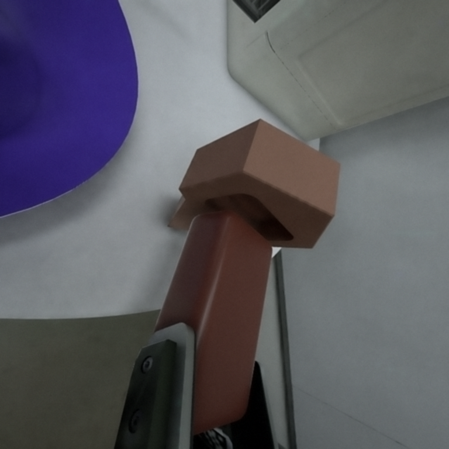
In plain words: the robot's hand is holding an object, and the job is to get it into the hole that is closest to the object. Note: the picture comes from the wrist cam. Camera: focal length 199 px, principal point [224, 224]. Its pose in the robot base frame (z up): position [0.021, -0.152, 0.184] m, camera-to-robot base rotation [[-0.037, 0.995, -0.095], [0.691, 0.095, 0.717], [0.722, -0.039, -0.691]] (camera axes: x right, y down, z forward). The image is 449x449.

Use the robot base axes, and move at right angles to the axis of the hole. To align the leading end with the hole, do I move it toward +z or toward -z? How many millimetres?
8.1 mm +z
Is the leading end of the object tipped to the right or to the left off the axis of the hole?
left
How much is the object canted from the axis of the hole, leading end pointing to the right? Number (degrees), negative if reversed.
-3
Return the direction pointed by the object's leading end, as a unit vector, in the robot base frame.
[-0.93, 0.37, -0.05]
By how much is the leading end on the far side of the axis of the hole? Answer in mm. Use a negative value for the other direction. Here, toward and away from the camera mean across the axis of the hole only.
3.7
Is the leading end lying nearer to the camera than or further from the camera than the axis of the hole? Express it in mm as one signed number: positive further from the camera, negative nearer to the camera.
3.7
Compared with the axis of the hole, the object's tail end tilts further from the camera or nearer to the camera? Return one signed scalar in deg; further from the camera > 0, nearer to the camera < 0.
-1
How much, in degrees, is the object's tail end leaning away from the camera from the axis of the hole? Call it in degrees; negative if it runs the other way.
-1
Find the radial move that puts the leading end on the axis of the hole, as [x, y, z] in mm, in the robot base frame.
[0.9, 2.2, 8.1]
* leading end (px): [236, 228]
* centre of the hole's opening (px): [250, 221]
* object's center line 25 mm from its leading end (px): [227, 263]
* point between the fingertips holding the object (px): [217, 339]
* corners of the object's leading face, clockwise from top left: [197, 212], [232, 207], [271, 242], [239, 242]
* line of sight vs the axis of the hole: 66°
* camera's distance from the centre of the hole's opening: 13.3 cm
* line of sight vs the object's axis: 67°
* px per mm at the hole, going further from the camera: 0.6
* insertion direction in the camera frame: [0.30, -0.88, 0.36]
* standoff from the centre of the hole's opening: 5.7 mm
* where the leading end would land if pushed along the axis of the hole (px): [238, 220]
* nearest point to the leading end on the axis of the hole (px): [248, 229]
